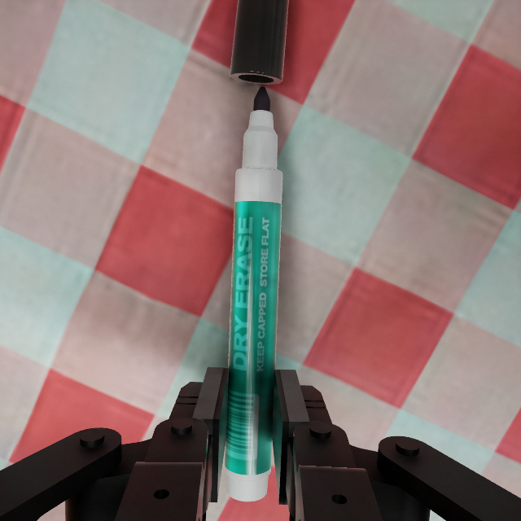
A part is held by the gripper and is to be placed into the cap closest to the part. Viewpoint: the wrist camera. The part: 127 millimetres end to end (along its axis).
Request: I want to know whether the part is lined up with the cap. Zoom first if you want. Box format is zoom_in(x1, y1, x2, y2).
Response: zoom_in(200, 20, 340, 160)
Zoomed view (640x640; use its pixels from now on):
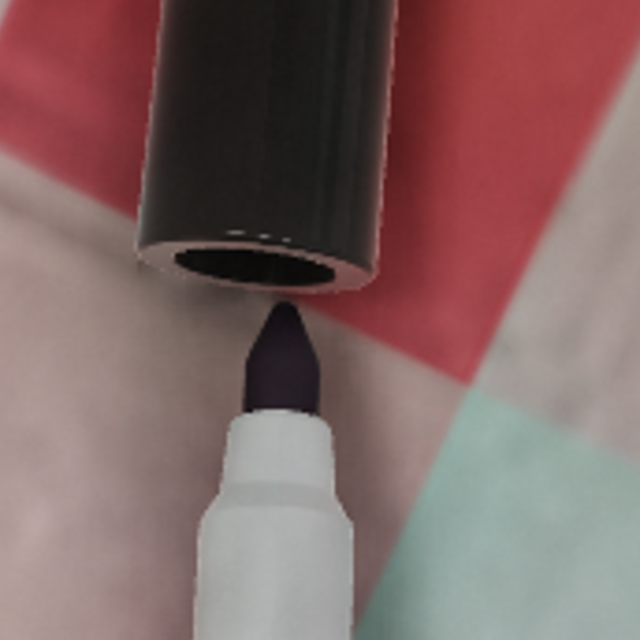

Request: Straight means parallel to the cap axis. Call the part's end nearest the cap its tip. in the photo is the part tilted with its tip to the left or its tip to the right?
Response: left

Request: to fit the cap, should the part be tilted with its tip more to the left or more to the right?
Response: right

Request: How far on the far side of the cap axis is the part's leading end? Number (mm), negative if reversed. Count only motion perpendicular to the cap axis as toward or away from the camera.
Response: -0.1

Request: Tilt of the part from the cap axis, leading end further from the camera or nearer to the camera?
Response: Further

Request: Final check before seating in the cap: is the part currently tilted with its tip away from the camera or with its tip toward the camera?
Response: It is tilted with its tip 9° away from the camera.
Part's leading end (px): (285, 304)
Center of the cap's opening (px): (255, 267)
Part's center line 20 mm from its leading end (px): (273, 599)
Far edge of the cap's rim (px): (254, 283)
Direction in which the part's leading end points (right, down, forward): [0.04, -1.00, -0.02]
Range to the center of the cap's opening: 15.8 cm
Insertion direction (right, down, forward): [0.10, -0.98, -0.17]
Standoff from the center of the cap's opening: 2.2 mm
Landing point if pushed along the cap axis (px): (288, 271)
